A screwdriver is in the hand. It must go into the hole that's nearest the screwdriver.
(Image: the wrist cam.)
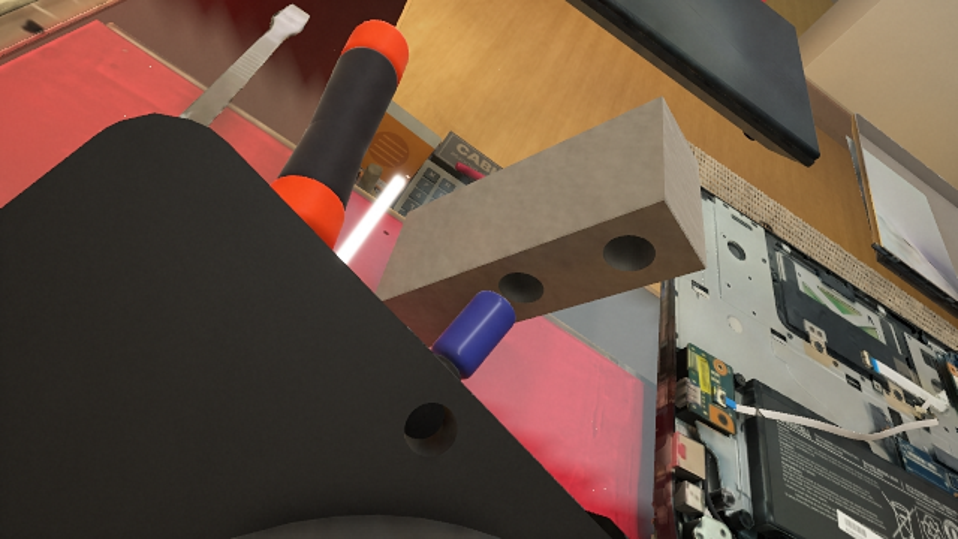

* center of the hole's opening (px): (521, 288)
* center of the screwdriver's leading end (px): (498, 305)
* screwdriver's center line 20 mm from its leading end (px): (456, 355)
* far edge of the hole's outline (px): (517, 302)
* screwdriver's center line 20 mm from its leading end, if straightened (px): (485, 364)
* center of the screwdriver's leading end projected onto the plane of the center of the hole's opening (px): (507, 263)
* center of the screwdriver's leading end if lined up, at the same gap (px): (513, 329)
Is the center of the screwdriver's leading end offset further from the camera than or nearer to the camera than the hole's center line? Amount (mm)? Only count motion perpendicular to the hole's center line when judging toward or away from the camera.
nearer, 9.8 mm
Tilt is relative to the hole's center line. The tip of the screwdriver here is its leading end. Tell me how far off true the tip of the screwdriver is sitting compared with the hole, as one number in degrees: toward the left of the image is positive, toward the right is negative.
-23.8°
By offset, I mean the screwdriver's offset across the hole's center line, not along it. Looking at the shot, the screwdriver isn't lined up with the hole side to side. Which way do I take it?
Right
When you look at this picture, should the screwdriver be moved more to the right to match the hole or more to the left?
right
